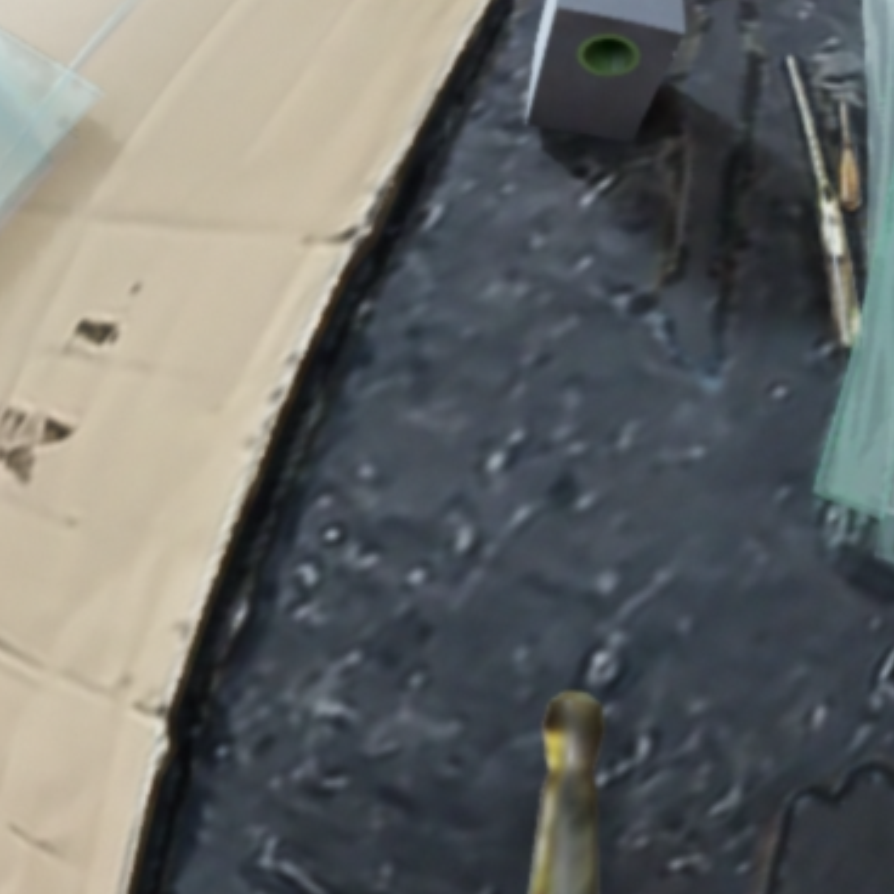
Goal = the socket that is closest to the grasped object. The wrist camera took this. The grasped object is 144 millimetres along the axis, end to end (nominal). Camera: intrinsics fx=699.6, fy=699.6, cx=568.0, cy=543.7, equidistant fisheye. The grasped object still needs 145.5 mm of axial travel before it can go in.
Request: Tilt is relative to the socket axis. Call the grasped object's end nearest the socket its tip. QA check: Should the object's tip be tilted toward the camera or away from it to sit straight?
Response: The tip should be tilted 10° toward the camera.
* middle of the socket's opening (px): (608, 55)
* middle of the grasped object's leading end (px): (576, 692)
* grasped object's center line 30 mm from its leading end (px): (564, 861)
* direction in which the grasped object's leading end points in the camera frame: [0.07, -0.95, 0.30]
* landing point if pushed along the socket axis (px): (606, 53)
